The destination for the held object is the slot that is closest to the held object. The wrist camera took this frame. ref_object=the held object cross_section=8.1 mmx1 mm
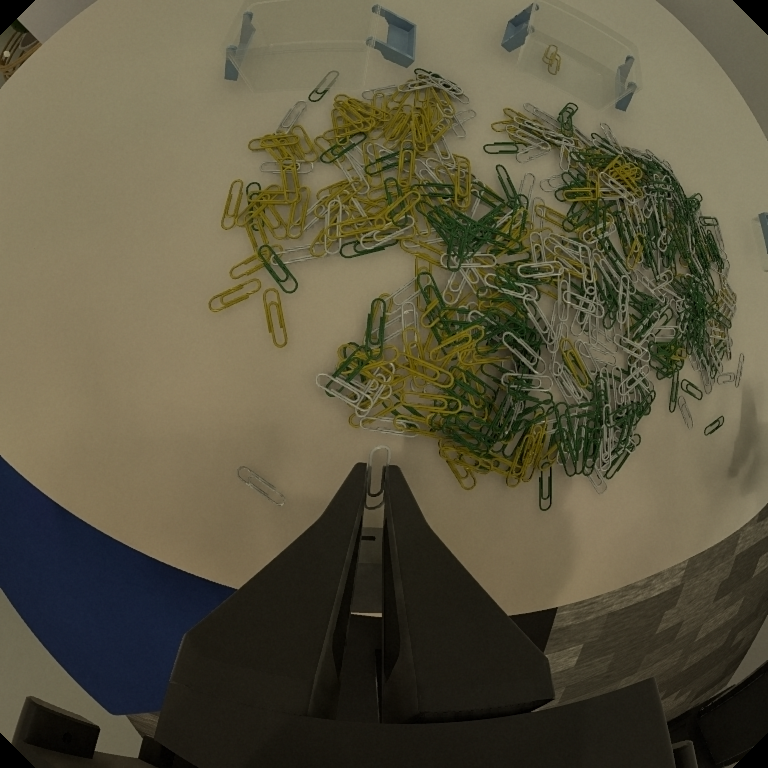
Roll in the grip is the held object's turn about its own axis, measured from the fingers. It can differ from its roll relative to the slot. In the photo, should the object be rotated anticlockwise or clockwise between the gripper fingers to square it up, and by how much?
It should be rotated 21° clockwise between the fingers.
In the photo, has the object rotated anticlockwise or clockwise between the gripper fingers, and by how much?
It has rotated 21° anticlockwise between the fingers.
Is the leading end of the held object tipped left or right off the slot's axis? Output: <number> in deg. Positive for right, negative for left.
0
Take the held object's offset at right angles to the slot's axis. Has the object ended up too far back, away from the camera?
No
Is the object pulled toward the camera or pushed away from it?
pulled
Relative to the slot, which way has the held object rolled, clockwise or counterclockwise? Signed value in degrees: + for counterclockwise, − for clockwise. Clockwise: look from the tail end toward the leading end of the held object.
18
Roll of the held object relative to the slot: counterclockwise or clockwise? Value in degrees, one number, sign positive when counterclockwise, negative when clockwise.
18
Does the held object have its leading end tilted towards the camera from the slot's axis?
No
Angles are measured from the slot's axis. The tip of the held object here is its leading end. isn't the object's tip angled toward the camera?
no
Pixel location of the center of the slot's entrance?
(363,538)
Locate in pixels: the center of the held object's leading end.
(374,509)
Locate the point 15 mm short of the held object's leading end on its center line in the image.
(376,479)
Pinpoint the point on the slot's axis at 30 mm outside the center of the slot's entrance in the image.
(367,478)
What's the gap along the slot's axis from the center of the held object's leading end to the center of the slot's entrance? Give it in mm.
23.1 mm
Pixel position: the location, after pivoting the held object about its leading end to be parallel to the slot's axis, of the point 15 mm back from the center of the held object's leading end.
(376,474)
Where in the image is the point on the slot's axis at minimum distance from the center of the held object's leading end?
(366,493)
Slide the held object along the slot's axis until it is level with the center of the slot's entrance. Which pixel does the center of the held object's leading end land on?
(370,553)
